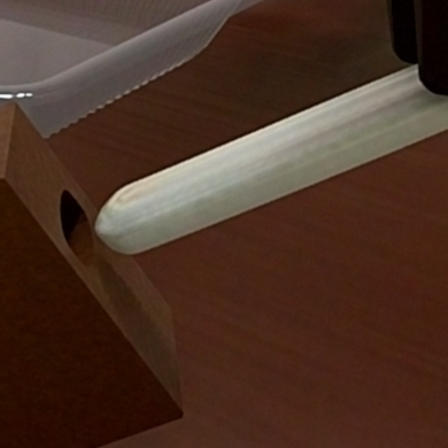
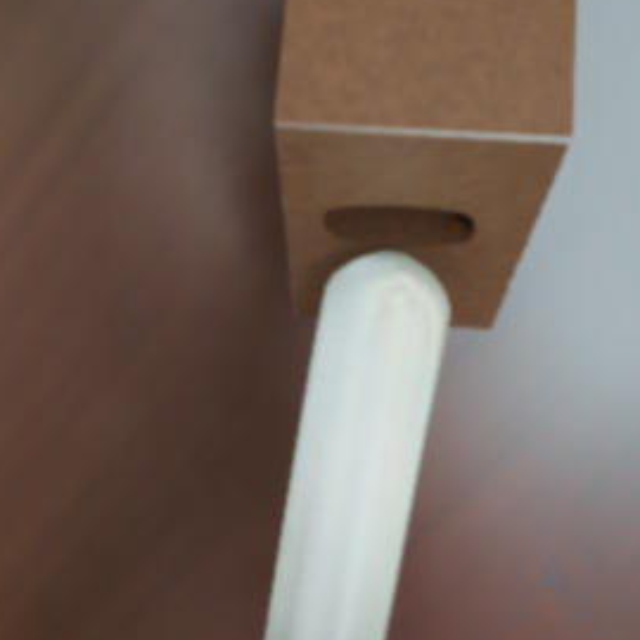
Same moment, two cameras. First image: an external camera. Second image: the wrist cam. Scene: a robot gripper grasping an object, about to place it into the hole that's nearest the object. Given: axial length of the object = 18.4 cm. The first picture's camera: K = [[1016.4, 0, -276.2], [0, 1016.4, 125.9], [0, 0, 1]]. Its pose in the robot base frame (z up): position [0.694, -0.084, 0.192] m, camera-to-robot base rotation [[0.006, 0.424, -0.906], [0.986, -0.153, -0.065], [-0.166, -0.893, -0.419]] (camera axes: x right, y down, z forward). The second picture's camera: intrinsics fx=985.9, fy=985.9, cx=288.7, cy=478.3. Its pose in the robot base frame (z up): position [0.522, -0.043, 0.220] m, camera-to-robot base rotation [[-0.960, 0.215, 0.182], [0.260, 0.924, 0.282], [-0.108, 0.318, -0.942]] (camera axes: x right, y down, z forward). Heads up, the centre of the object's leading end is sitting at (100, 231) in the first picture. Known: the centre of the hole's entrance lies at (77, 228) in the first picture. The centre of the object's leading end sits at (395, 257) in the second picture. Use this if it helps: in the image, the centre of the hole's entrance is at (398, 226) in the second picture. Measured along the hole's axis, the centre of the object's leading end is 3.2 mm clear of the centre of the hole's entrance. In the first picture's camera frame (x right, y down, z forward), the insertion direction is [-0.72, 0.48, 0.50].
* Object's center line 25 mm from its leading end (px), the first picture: (226, 179)
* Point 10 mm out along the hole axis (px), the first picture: (124, 205)
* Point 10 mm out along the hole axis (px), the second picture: (393, 295)
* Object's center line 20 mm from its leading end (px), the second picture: (369, 393)
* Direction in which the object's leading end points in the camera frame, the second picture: [0.20, -0.96, 0.21]
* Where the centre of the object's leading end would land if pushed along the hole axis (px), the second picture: (397, 235)
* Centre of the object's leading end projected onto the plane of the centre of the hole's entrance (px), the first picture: (85, 238)

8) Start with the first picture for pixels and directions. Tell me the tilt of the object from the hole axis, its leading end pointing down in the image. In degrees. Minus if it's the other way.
-3

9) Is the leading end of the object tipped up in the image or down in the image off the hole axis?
Up

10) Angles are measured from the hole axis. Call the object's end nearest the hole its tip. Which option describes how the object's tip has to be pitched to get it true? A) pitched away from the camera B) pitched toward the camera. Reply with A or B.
B

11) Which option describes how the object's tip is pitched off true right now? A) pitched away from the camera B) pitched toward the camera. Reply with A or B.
A

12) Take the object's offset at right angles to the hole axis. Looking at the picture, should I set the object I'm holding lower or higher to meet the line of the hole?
higher

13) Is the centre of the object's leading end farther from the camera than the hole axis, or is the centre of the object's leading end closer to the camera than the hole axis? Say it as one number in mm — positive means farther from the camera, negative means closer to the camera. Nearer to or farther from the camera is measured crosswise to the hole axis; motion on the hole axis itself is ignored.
1

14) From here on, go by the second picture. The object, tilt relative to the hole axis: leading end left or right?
Right

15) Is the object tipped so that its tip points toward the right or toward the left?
Its tip points toward the right.
